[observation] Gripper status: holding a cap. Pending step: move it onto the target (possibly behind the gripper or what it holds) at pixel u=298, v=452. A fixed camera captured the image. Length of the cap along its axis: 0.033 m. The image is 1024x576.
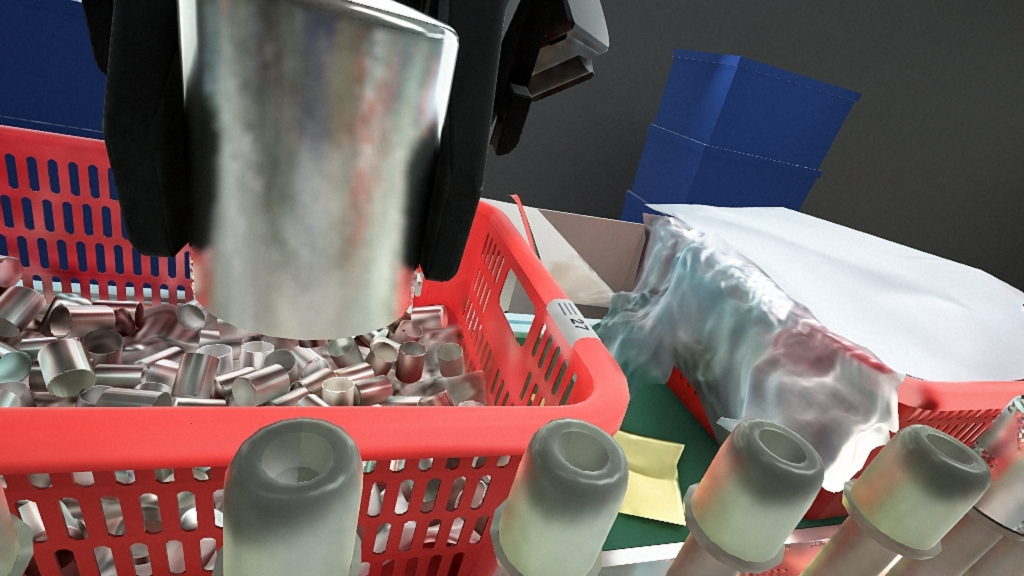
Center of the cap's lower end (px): (311, 281)
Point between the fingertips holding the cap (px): (311, 220)
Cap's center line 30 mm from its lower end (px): (331, 18)
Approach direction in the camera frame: [-0.23, 0.88, 0.42]
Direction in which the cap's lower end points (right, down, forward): [-0.24, 0.86, 0.44]
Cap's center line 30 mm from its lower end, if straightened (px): (329, 17)
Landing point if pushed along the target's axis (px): (299, 463)
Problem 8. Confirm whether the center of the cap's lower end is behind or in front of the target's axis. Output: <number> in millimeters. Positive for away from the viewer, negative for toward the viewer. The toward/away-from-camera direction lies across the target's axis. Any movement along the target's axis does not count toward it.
-2.2
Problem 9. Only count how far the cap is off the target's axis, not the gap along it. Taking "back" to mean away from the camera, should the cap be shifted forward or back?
back
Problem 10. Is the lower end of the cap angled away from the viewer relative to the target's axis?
Yes
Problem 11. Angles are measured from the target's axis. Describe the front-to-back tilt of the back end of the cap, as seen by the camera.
Leaning toward the camera
